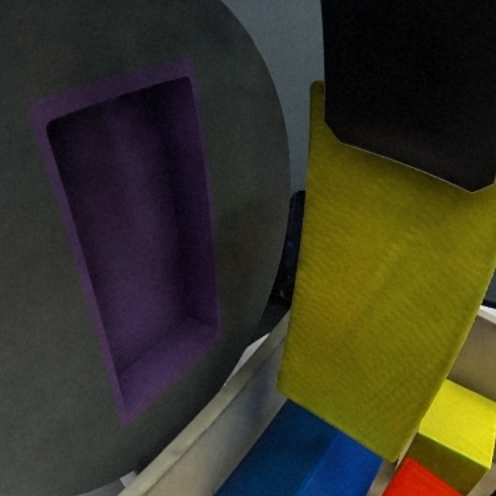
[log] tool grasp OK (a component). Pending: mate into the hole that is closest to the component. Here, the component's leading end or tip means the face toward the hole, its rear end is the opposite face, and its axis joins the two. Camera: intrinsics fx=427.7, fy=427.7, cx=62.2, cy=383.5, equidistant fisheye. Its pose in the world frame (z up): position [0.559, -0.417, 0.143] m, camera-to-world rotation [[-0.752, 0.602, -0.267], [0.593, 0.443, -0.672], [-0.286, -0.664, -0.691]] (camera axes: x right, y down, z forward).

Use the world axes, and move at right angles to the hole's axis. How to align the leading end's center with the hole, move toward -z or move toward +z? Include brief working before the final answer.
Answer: Move toward the bottom of the picture ≈ 13.5 mm, along [0.57, 0.00, -0.82]
Move further from the camera ≈ -14.0 mm, along [-0.82, 0.00, -0.57]
z: 13.5 × -0.82 + -14.0 × -0.57 = -3.1 mm
=> -z

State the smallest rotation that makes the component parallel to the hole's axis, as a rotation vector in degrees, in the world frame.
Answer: [3, 0, 0]

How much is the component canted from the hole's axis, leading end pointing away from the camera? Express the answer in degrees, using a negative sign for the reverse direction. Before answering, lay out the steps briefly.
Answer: Leading end at (328, 235)
20 mm back along its center line: (428, 281)
If it were straight, that would be at (429, 274)
The difference has a component of 0.4 px further from the camera
At about 0.67 px/mm, that's 0.4 / 0.67 = 0.6 mm
Its rear end leans asin(0.6 / 20) = 2° that way, so its leading end points nearer to the camera
=> -2

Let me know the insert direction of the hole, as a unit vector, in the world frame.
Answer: [0.00, -1.00, 0.00]

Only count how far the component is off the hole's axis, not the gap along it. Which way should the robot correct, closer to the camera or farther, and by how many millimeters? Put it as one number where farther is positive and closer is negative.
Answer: -14.0 mm

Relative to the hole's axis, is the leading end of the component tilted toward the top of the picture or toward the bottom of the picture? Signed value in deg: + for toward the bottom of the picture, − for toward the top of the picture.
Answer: -3

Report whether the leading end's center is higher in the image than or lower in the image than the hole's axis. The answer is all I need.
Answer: higher

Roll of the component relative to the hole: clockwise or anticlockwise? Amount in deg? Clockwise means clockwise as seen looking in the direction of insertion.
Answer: clockwise, 3 degrees

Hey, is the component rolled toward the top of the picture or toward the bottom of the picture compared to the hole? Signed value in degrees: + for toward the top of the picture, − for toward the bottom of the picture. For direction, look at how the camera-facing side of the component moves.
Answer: 3

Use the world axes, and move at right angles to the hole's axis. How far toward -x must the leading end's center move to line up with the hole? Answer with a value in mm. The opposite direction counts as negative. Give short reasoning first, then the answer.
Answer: Move toward the bottom of the picture ≈ 13.5 mm, along [0.57, 0.00, -0.82]
Move further from the camera ≈ -14.0 mm, along [-0.82, 0.00, -0.57]
x: 13.5 × 0.57 + -14.0 × -0.82 = 19.2 mm
=> -19.2

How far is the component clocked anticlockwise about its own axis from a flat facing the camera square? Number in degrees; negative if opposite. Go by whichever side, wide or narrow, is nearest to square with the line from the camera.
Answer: 27

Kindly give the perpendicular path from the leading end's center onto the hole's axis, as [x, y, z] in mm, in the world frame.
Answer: [19.2, 0.0, -3.1]

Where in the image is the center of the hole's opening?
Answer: (159, 255)

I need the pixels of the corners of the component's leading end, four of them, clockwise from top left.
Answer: (305, 78), (366, 72), (330, 322), (271, 390)

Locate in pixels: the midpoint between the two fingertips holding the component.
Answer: (423, 139)

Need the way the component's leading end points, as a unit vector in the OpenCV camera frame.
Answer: [-0.61, -0.48, 0.63]

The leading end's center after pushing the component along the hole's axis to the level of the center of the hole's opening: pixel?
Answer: (215, 203)
